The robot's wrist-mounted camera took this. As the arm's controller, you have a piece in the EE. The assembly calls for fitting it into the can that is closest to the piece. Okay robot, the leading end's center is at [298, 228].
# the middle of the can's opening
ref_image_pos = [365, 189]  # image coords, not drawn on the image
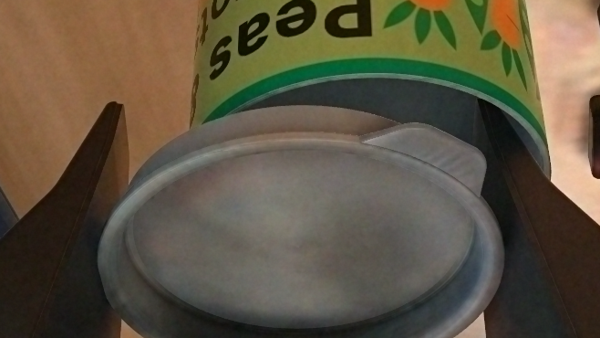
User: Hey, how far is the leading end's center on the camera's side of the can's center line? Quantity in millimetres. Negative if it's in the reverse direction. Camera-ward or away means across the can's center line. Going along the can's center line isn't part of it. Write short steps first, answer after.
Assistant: Leading end at [298, 228], can at [365, 189]
Gap along the axis ≈ 11.0 mm
Pushed straight in, it lands at [299, 174]
Its miss has a component of 16.5 px towards the camera
Scale that way ≈ 3.25 px/mm
Offset = 16.5 / 3.25 = 5.1 mm
Answer: 5.1

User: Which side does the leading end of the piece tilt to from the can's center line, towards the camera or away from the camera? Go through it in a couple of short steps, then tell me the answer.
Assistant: If it were straight, the piece would be seen about 58° from end-on
It's seen about 52° from end-on
Its back end leans 58 - 52 = 6° towards the camera, so its leading end points away from the camera
Answer: away

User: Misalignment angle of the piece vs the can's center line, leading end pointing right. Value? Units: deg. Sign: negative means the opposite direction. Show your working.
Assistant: Leading end at [298, 228]
10 mm back along its center line: [299, 277]
If it were straight, that would be at [298, 281]
The difference has a component of 1.4 px right
At about 6.21 px/mm, that's 1.4 / 6.21 = 0.2 mm
Its back end leans asin(0.2 / 10) = 1° that way, so its leading end points left
Answer: -1
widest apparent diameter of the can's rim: 350 px
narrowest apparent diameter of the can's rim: 195 px
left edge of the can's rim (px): [192, 192]
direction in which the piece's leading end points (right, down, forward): [0.01, -0.75, 0.66]
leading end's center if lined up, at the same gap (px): [367, 243]
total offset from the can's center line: 12.6 mm
